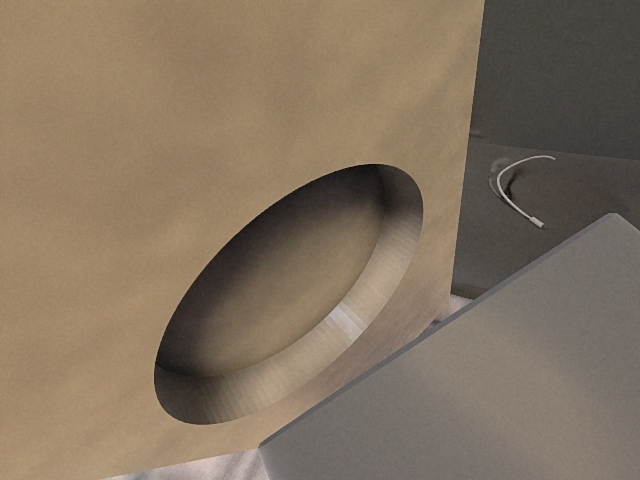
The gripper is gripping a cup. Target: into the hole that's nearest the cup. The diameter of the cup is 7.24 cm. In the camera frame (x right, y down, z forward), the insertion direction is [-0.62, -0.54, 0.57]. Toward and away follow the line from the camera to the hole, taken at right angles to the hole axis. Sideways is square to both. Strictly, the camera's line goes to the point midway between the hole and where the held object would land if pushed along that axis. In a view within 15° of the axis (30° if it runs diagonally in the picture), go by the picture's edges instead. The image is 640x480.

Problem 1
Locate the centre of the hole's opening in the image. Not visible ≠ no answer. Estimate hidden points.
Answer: [322, 308]
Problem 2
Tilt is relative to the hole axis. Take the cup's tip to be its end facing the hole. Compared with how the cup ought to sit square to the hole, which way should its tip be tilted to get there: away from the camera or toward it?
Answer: Away from the camera
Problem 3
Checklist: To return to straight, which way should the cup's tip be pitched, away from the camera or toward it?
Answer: The tip should be pitched 9° away from the camera.
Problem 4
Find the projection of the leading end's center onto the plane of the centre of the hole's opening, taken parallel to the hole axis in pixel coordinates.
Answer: [353, 275]
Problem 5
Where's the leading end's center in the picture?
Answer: [423, 336]
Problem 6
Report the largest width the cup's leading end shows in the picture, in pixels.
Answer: 426 px
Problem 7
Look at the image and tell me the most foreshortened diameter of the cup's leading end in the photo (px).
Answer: 4 px
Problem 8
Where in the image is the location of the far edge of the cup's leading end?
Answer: [419, 340]
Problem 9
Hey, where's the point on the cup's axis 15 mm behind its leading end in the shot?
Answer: [476, 411]
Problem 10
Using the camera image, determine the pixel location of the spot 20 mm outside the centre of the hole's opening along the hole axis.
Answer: [383, 375]
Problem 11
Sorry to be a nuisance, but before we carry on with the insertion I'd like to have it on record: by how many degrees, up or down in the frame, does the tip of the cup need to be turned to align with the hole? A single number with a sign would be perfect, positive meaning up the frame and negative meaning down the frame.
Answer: -13°
